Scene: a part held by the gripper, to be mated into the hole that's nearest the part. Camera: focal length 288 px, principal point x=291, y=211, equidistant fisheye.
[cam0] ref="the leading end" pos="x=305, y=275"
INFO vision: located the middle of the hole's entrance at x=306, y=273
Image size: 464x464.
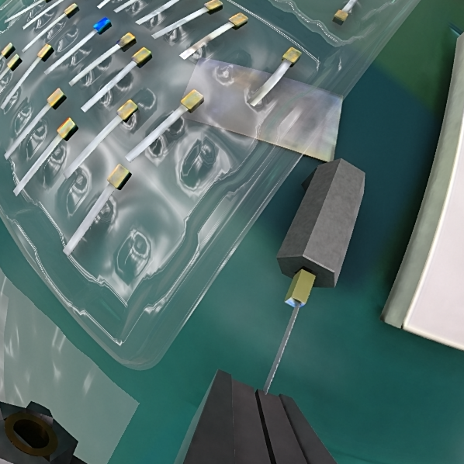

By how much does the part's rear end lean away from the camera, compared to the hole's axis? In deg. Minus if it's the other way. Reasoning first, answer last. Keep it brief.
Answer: If it were straight, the part would be seen about 66° from end-on
It's seen about 64° from end-on
Its rear end leans 66 - 64 = 2° towards the camera, so its leading end points away from the camera
So: -2
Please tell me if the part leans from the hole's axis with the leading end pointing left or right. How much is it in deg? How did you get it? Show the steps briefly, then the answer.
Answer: Leading end at x=305, y=275
30 mm back along its center line: x=274, y=353
If it were straight, that would be at x=273, y=353
The difference has a component of 1.2 px right
At about 3.15 px/mm, that's 1.2 / 3.15 = 0.4 mm
Its rear end leans asin(0.4 / 30) = 1° that way, so its leading end points left
So: 1° left
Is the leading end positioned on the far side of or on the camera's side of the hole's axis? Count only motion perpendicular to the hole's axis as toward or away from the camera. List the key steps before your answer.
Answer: Leading end at x=305, y=275, hole at x=306, y=273
Gap along the axis ≈ 2.1 mm
Pushed straight in, it lands at x=306, y=270
Its miss has a component of 2.9 px towards the camera
Scale that way ≈ 1.13 px/mm
Offset = 2.9 / 1.13 = 2.6 mm
So: camera's side
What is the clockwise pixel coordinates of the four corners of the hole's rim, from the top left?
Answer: x=294, y=272, x=303, y=265, x=318, y=273, x=308, y=280
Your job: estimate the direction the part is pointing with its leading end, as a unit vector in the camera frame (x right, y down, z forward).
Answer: [0.34, -0.73, 0.60]
